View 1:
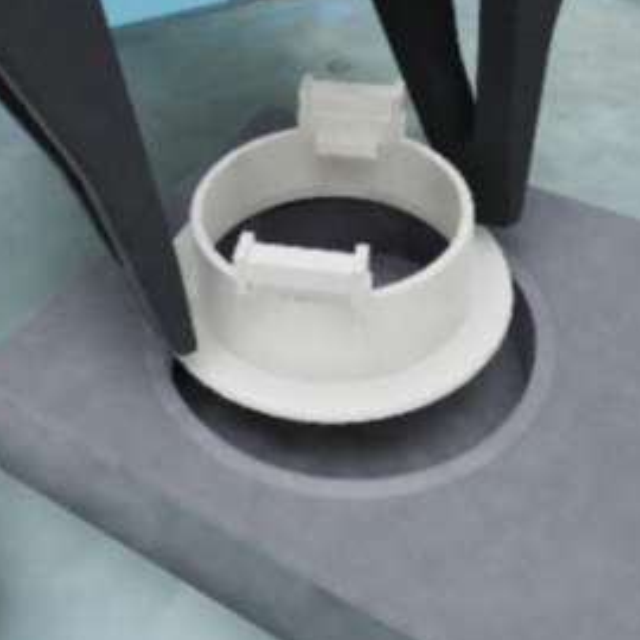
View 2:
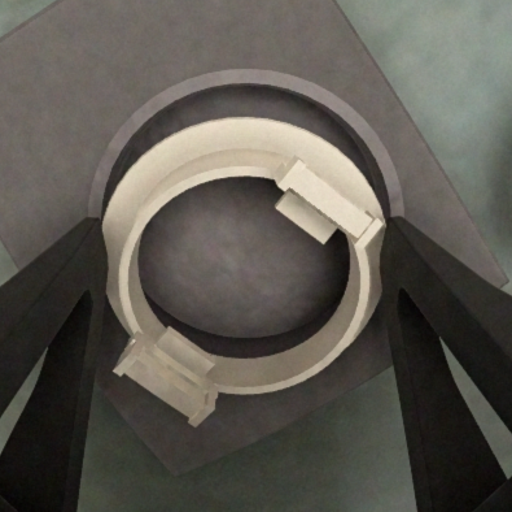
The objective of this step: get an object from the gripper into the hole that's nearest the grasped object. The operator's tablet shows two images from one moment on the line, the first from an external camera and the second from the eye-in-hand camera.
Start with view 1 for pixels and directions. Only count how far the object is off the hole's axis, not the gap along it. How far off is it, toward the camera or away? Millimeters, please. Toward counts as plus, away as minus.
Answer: -5.6 mm
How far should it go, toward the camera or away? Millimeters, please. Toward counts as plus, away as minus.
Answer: +5.6 mm
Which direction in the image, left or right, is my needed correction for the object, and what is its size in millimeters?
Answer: Right, 2.7 mm
